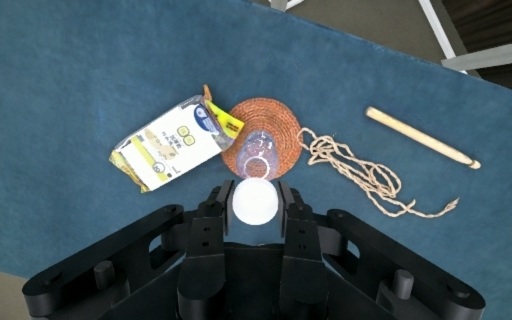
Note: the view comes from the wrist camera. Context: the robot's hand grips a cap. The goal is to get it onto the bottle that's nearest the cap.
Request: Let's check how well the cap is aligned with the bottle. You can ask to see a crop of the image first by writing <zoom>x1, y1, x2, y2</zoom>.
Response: <zoom>170, 100, 310, 240</zoom>
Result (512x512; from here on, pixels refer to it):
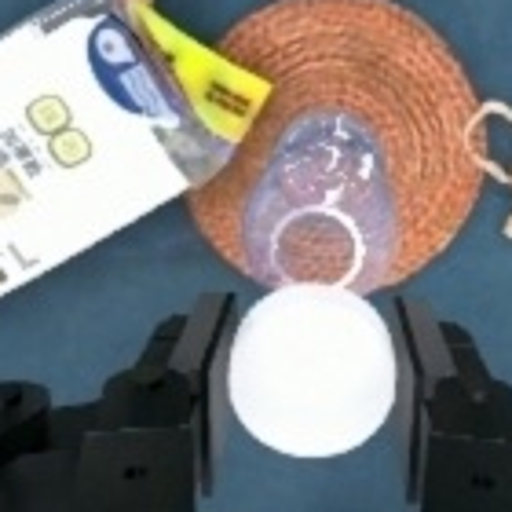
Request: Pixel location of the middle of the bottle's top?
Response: [316, 251]
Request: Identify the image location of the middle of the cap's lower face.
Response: [312, 358]
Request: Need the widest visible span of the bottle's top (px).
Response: 97 px
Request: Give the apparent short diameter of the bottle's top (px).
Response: 91 px
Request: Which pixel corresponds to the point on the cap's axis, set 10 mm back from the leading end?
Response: [312, 382]
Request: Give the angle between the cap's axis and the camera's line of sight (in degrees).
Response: 25°
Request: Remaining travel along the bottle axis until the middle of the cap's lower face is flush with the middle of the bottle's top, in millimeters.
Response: Hard to tell at this size: probably 98 to 124 mm. A closer look would help.
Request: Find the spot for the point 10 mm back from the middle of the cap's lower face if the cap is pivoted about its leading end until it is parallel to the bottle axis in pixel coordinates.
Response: [310, 382]
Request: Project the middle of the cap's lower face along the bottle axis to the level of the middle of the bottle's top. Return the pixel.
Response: [325, 221]
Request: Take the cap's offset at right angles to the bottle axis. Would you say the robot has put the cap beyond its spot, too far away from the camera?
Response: No
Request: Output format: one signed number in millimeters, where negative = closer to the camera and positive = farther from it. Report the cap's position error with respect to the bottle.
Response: -10.1
